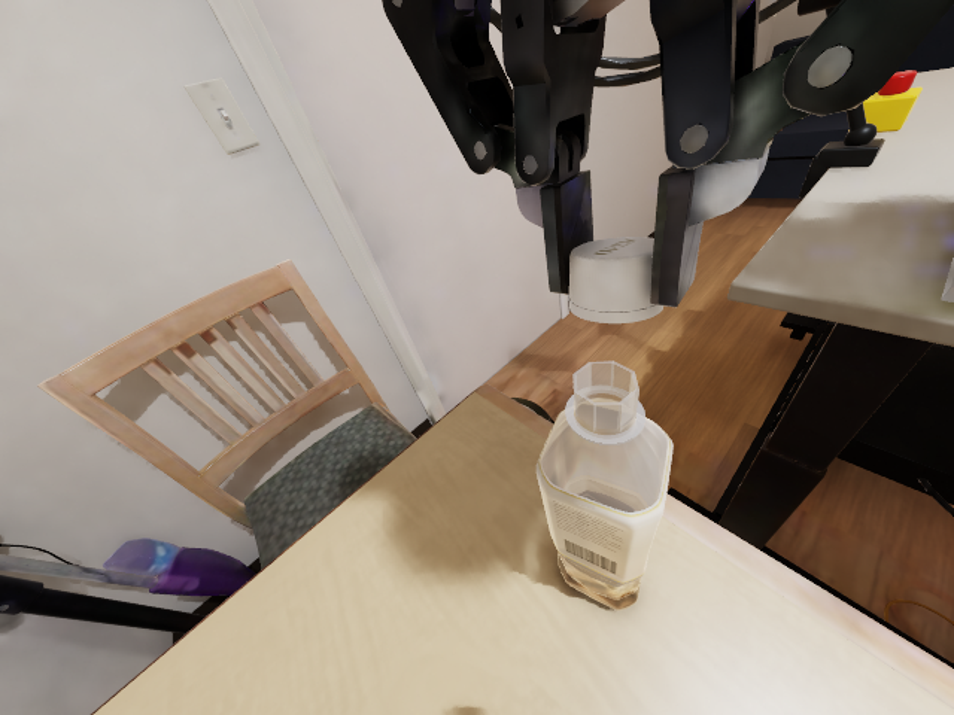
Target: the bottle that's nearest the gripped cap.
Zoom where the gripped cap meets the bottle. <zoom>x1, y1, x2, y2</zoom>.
<zoom>450, 230, 740, 520</zoom>
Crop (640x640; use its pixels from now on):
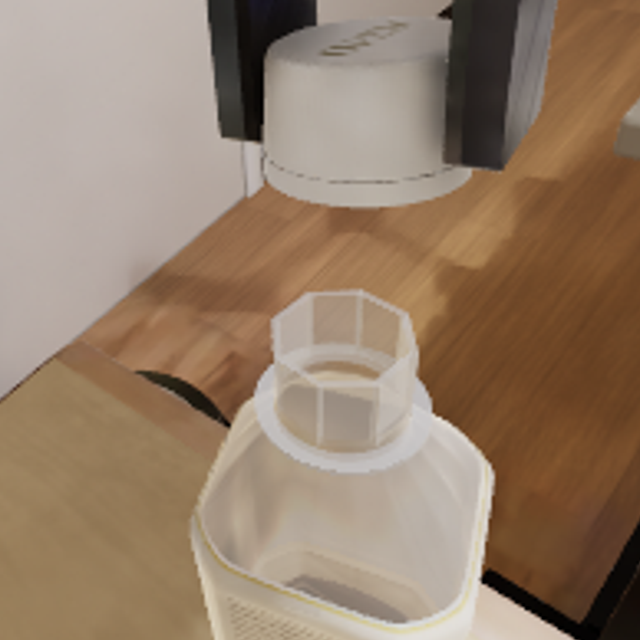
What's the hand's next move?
Swing the gripped cap's top 11 degrees closer to the camera, pivoting on its bottom. Move the gripped cap 2.4 mm left and 10.3 mm closer to the camera. Then push it straight on.
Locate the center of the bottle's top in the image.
(341, 335)
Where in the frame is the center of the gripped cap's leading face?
(362, 168)
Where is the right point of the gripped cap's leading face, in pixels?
(471, 165)
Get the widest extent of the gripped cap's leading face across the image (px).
208 px
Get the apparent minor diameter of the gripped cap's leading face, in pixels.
75 px
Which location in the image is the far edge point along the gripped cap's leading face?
(363, 133)
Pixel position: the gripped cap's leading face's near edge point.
(362, 210)
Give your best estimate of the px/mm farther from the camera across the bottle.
4.0
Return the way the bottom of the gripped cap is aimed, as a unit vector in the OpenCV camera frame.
[0.17, 0.85, 0.50]
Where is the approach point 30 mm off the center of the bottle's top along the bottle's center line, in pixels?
(345, 203)
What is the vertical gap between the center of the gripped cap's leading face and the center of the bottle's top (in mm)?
29.6 mm
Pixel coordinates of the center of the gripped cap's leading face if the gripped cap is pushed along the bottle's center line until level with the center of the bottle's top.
(357, 297)
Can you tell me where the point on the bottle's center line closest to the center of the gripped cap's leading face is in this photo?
(345, 205)
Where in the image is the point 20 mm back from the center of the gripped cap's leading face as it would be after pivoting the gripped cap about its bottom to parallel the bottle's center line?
(368, 53)
